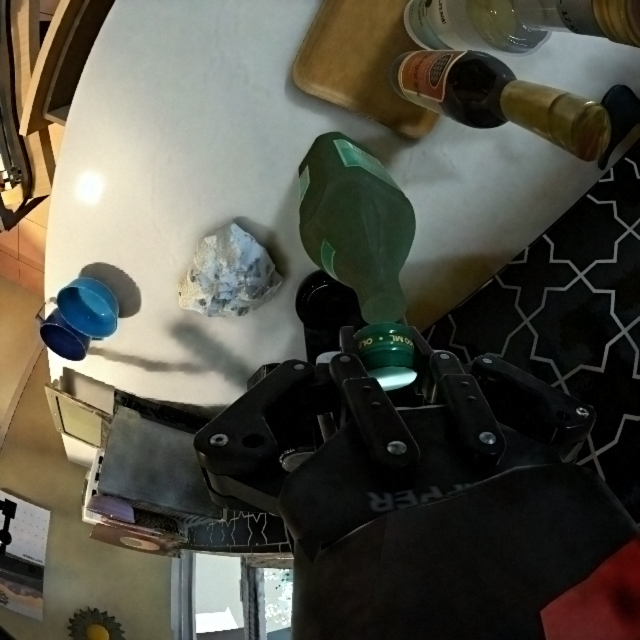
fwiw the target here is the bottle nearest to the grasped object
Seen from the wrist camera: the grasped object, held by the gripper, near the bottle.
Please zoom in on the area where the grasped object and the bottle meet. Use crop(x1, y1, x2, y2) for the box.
crop(280, 260, 420, 400)
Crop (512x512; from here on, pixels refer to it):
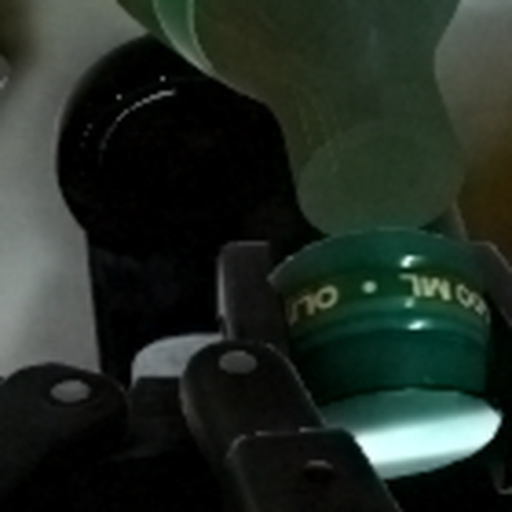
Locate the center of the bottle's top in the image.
(382, 182)
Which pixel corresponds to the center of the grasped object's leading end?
(371, 285)
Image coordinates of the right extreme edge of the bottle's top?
(466, 159)
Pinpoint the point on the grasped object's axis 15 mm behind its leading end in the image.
(383, 382)
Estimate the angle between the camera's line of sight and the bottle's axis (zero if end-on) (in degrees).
47
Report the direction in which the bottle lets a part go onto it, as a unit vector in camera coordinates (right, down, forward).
[-0.07, -0.72, 0.69]
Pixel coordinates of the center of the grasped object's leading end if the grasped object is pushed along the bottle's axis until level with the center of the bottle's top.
(351, 209)
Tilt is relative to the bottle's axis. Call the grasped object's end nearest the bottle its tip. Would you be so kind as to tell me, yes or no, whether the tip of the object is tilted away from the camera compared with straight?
No
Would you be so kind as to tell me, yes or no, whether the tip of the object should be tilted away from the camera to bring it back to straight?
Yes
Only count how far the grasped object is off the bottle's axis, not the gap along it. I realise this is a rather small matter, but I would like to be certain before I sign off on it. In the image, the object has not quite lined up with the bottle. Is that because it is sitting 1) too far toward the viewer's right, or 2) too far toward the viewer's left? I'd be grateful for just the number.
2
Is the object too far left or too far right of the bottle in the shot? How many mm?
Left, 5.4 mm
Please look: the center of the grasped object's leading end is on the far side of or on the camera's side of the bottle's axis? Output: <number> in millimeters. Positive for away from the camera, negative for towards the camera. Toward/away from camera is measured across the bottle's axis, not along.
+3.6
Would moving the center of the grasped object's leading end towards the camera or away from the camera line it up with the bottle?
Towards
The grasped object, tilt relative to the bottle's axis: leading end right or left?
Right
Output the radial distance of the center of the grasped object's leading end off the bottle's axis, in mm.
6.5
